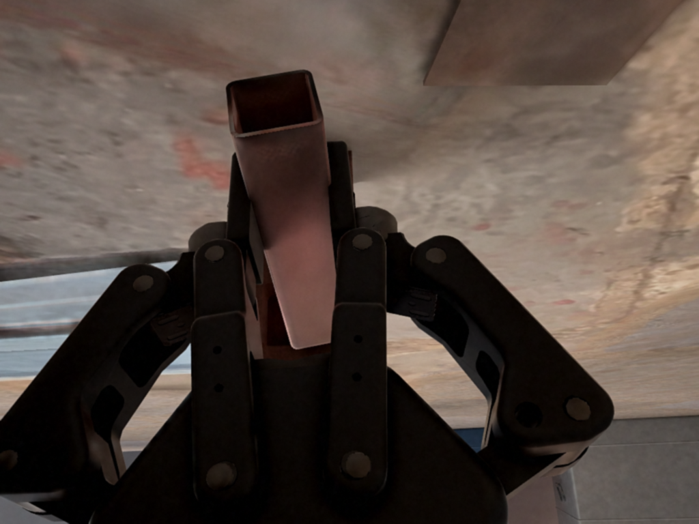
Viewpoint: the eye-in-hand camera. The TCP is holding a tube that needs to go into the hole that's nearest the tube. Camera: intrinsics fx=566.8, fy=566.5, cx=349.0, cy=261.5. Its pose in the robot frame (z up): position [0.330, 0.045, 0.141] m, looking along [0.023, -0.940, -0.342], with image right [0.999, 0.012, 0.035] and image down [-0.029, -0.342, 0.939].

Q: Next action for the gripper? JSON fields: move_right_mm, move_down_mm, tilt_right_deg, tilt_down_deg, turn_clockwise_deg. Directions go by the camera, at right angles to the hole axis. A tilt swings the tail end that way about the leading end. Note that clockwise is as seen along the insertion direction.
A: {"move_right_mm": -9.9, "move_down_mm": -3.9, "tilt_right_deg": 4, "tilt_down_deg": 18, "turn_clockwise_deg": 10}
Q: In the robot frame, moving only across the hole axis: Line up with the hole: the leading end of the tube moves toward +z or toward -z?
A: -z
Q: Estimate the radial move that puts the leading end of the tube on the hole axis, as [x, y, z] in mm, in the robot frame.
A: [-9.7, 0.0, -4.2]
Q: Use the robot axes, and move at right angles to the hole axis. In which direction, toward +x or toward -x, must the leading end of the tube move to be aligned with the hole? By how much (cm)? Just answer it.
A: -x, 0.97 cm
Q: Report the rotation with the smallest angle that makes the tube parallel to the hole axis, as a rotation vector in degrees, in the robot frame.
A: [18, 0, -4]
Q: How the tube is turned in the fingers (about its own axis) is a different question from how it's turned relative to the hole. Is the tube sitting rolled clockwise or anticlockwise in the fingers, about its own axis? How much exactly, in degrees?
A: Anticlockwise, 7°
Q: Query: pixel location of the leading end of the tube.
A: (316, 319)
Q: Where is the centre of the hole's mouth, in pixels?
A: (293, 312)
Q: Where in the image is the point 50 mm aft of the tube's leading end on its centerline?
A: (300, 241)
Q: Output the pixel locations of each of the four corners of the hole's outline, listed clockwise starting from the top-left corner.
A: (262, 282), (324, 281), (326, 344), (261, 346)
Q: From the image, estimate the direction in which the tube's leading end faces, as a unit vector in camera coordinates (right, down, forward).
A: [0.06, 0.61, 0.79]
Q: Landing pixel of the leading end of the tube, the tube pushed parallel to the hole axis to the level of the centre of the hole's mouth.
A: (316, 321)
